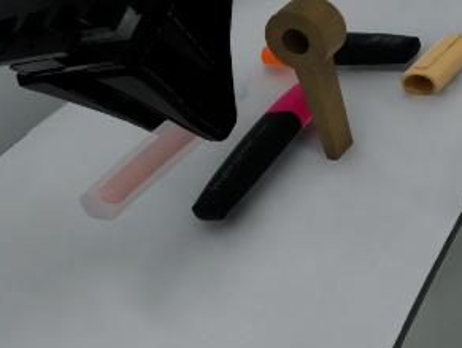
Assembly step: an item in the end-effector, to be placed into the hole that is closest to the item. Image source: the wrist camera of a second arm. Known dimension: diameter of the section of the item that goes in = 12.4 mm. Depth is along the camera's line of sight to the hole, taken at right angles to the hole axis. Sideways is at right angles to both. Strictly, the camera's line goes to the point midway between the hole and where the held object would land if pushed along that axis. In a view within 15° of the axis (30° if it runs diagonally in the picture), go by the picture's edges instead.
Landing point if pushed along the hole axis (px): x=296, y=37
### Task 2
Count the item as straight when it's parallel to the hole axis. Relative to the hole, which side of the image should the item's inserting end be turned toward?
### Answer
Left
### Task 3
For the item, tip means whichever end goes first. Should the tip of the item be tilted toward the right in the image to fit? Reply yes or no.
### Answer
no
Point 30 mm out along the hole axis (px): x=255, y=78
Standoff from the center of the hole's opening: 34 mm
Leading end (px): x=249, y=79
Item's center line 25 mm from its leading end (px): x=208, y=110
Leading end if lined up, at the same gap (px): x=249, y=84
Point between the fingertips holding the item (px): x=214, y=107
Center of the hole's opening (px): x=295, y=41
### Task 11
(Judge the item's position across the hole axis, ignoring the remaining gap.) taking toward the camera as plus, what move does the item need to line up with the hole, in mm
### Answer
-3 mm
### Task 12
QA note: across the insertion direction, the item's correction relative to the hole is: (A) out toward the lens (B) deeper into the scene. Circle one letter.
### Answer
B
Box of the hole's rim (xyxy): [281, 28, 309, 54]
